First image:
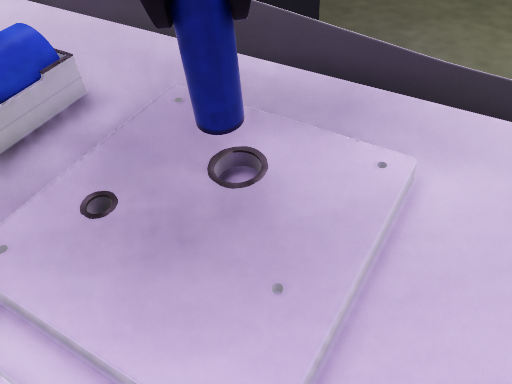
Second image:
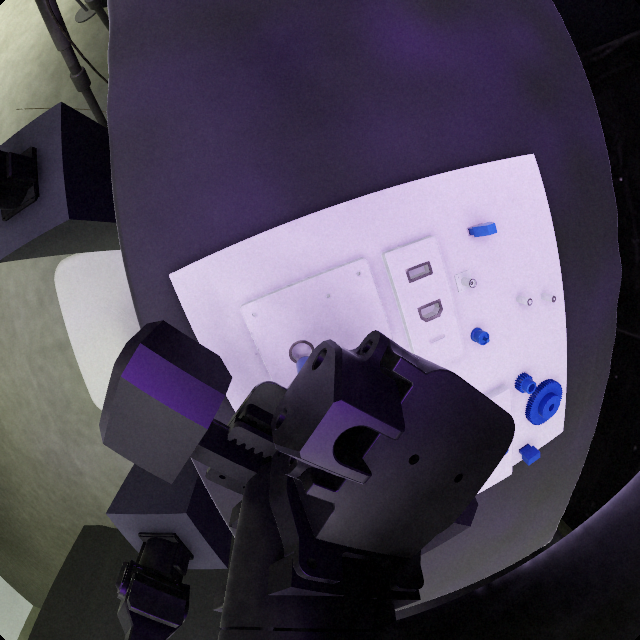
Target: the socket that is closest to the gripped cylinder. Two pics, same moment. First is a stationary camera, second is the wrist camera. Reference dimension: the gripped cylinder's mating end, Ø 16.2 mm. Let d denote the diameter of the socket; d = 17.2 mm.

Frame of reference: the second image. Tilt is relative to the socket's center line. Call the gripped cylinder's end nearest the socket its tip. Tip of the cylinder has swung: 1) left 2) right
1
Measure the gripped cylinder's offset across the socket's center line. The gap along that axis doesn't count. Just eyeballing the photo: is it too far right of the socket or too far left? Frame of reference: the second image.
It's too far right.
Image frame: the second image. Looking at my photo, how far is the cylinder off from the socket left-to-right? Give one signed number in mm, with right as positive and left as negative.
+1.8 mm
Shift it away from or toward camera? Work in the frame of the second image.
Toward
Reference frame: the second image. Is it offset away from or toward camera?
Away
